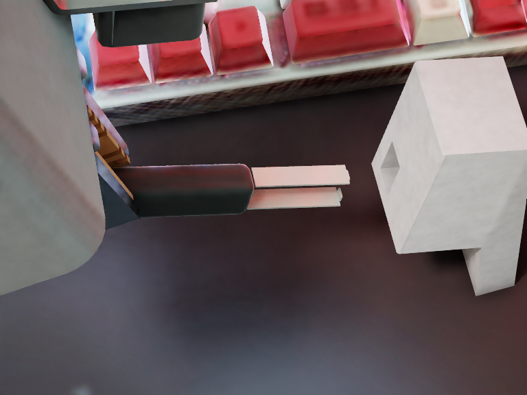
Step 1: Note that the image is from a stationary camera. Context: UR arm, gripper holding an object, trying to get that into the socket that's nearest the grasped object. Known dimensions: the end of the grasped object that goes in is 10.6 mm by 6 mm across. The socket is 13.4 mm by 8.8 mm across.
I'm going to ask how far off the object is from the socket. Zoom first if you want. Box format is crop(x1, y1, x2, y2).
crop(170, 90, 470, 390)
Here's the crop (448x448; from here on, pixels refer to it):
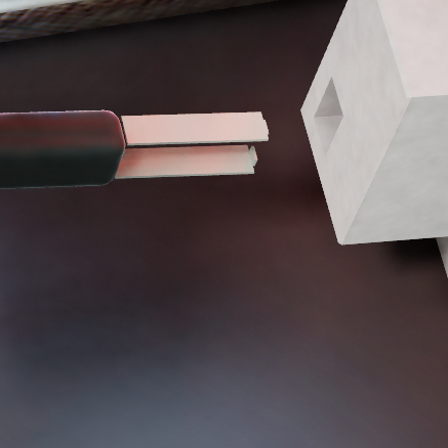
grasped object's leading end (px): (260, 142)
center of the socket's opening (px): (328, 116)
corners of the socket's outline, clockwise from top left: (331, 75), (343, 116), (325, 157), (313, 117)
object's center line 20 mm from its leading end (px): (153, 146)
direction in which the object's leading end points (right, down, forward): [0.96, -0.03, 0.29]
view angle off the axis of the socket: 70 degrees
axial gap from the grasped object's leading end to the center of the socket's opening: 15.4 mm
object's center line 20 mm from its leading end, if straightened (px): (153, 150)
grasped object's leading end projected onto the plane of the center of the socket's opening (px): (341, 137)
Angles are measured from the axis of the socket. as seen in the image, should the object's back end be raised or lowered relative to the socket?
it should be lowered.
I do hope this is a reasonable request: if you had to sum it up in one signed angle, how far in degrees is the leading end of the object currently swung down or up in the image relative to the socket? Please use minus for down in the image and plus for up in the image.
-2°
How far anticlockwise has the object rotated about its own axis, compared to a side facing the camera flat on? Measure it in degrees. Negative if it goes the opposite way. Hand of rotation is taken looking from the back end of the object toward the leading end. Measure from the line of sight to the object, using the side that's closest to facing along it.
+36
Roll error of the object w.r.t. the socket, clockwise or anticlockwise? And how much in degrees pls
2 degrees anticlockwise
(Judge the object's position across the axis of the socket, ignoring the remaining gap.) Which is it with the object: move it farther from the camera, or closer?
Move it farther from the camera, 6.0 mm.
